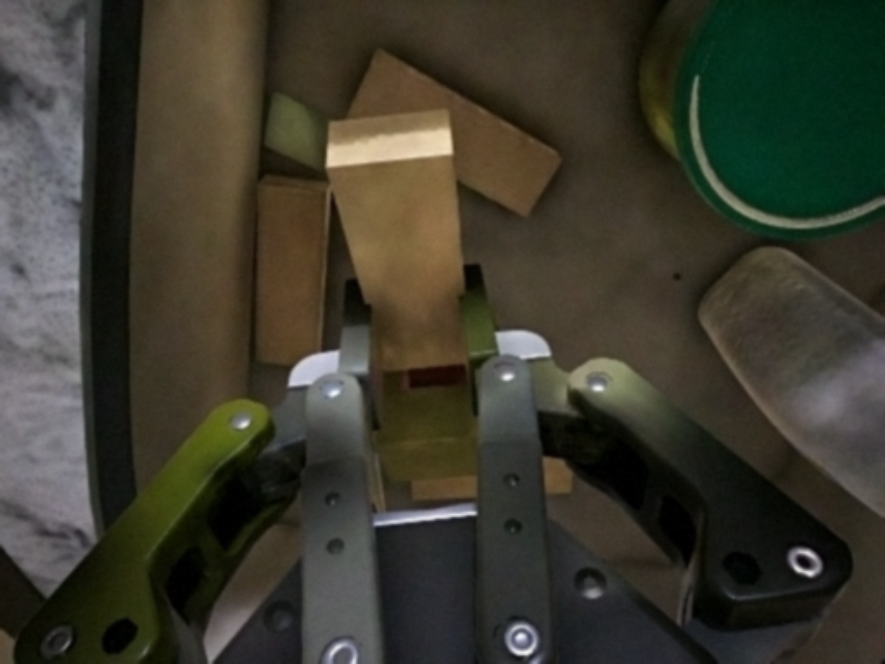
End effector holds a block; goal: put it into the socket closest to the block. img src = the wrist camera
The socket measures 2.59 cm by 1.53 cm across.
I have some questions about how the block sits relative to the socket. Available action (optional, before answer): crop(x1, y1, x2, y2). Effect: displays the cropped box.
crop(270, 0, 740, 470)
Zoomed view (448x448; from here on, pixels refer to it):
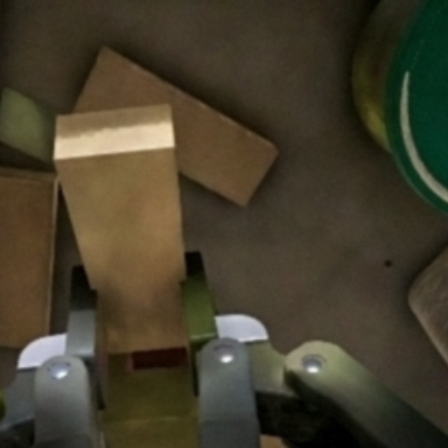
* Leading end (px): (149, 330)
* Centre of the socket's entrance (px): (164, 347)
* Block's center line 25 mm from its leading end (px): (140, 280)
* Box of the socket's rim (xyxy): [126, 324, 203, 370]
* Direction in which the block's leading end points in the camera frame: [0.08, 0.58, 0.81]
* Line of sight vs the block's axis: 35 deg
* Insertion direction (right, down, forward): [0.04, 0.48, 0.87]
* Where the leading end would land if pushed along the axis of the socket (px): (154, 363)
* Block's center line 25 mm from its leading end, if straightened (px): (144, 288)
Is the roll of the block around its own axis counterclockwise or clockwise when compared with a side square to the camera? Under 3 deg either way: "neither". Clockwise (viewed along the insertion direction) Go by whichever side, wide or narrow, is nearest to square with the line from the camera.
Clockwise
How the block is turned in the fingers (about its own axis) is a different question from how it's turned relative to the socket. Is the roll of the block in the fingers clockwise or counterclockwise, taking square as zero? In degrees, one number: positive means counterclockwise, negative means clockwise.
-1
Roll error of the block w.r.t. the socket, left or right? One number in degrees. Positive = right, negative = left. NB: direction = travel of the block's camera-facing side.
0
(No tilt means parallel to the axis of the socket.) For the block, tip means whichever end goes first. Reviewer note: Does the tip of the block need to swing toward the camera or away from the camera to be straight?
The tip needs to swing 7° away from the camera.
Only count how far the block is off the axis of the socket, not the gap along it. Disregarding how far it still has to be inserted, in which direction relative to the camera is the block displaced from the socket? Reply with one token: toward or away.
toward
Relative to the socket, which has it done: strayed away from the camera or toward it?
toward
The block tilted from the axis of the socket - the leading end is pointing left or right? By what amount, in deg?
Right, 2 deg
